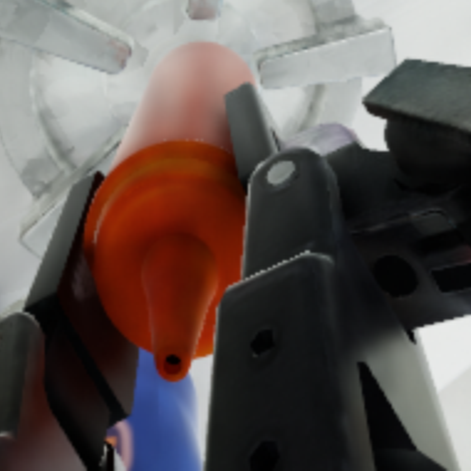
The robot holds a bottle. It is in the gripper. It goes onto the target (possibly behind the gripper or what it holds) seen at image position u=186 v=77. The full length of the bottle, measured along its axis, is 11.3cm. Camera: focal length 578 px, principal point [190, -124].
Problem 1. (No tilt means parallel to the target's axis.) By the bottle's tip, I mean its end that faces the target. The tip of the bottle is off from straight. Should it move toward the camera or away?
toward
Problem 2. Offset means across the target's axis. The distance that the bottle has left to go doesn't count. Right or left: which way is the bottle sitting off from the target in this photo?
right
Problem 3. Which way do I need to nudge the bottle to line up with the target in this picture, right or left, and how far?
Left, 2.8 mm
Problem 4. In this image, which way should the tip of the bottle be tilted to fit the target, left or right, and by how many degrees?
Left, 8 degrees
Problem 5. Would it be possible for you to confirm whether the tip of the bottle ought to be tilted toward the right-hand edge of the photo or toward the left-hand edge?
It ought to be tilted toward the left-hand edge.
